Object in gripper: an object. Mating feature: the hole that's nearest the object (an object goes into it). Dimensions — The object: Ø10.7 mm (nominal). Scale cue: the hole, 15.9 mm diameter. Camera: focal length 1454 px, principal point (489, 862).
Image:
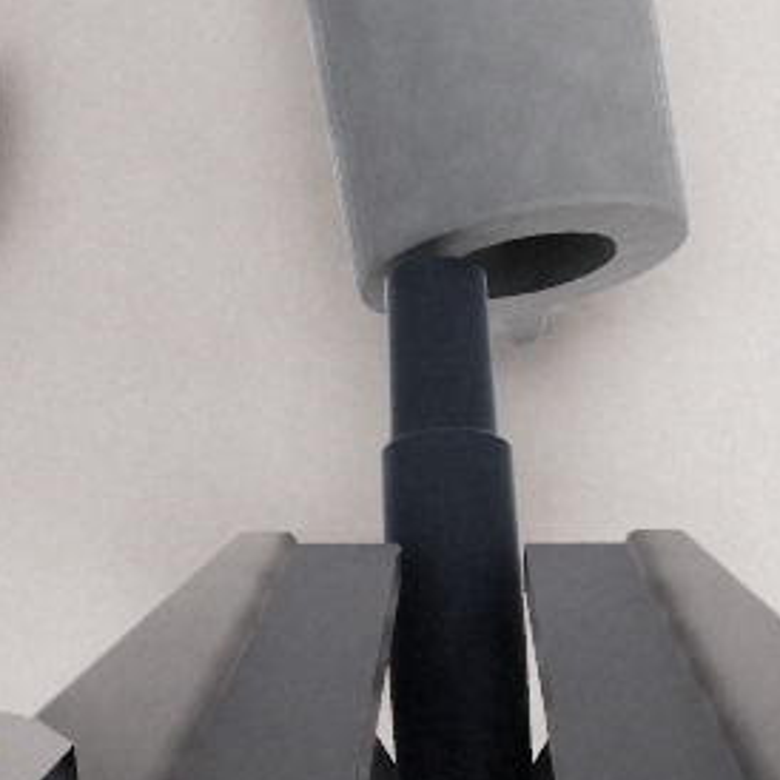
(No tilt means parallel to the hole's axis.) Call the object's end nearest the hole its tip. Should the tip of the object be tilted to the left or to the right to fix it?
The tip should be tilted to the left.
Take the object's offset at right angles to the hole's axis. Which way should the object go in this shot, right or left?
It should go right.
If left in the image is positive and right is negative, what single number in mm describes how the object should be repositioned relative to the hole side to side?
-7.2 mm
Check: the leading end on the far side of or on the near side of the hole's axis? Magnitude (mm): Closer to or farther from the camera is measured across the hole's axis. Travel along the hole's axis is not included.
near side, 8.7 mm
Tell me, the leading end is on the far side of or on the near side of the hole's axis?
near side
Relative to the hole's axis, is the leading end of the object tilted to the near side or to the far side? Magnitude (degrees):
far side, 11.4°
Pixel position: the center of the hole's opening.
(523, 267)
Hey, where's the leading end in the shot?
(435, 281)
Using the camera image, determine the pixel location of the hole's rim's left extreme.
(429, 286)
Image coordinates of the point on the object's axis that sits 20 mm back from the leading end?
(450, 530)
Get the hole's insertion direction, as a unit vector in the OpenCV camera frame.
[-0.18, -0.98, -0.10]
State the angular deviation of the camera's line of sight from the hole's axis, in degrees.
74.2°
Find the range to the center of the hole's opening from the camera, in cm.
13.2 cm
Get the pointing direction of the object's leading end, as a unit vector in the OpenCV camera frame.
[-0.06, -0.99, 0.09]
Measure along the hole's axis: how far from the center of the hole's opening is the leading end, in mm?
2.2 mm
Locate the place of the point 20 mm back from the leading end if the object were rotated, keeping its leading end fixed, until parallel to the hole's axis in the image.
(480, 537)
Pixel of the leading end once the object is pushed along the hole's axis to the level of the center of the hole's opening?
(430, 252)
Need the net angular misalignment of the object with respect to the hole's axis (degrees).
12.9°
